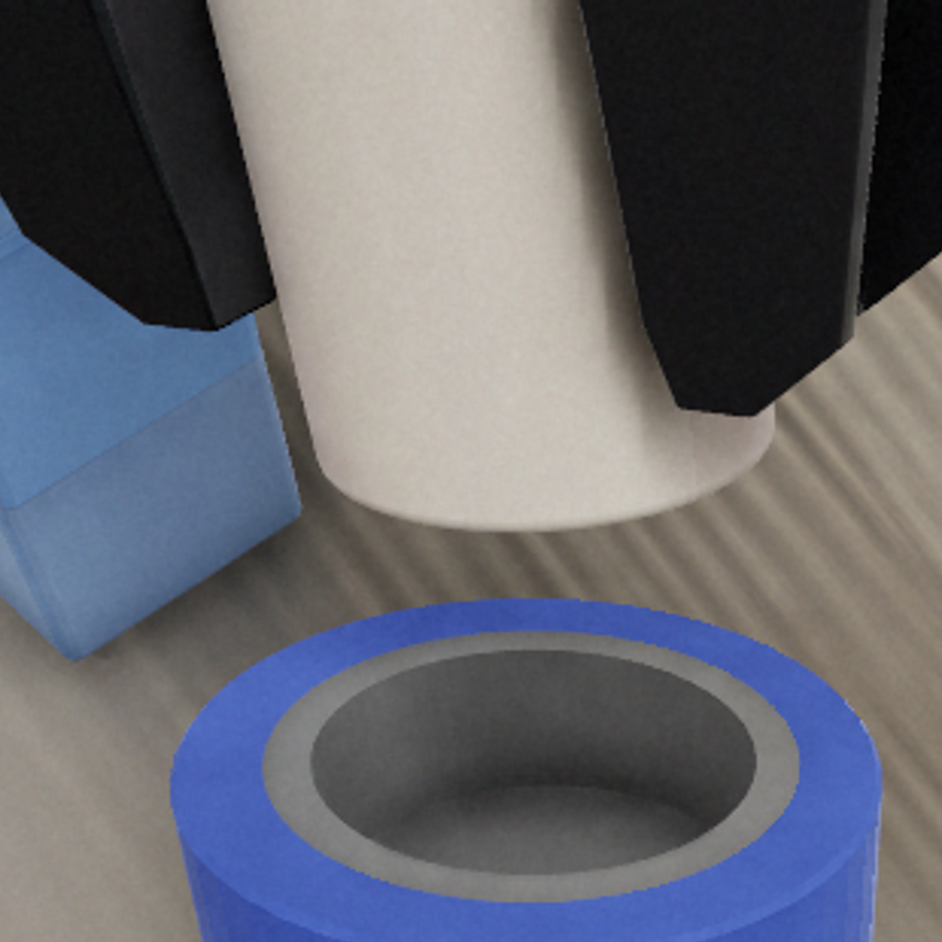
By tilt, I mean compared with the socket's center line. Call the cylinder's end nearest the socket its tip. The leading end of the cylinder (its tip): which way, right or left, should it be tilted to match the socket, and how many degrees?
Left, 5°
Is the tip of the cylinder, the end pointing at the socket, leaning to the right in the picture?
Yes
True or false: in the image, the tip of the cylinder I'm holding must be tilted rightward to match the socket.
False
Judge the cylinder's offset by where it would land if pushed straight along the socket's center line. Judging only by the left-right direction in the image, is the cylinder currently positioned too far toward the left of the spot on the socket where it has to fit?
No
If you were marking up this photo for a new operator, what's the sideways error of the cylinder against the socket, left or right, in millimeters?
Right, 2.2 mm
